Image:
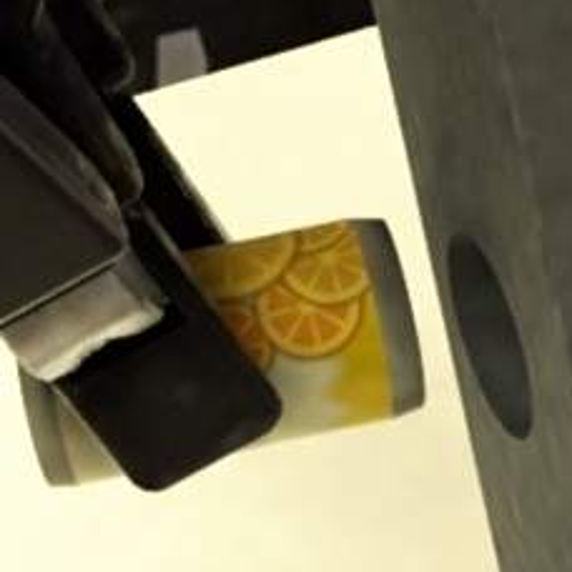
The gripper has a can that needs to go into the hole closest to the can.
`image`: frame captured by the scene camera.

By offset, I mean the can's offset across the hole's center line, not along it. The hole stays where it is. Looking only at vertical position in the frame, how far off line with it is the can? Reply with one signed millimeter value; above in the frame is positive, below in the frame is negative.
+6 mm
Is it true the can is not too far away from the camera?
No
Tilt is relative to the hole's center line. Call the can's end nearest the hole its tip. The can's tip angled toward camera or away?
toward
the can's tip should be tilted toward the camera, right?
no
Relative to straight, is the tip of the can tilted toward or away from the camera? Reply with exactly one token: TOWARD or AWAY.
TOWARD
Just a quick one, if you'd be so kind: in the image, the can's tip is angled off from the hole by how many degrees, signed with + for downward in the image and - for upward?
+5°
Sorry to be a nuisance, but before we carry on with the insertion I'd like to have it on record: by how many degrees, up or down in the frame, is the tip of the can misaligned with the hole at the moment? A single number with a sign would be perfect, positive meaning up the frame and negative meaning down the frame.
-5°
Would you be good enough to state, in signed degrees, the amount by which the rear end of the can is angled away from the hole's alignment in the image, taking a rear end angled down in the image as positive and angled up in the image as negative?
-5°
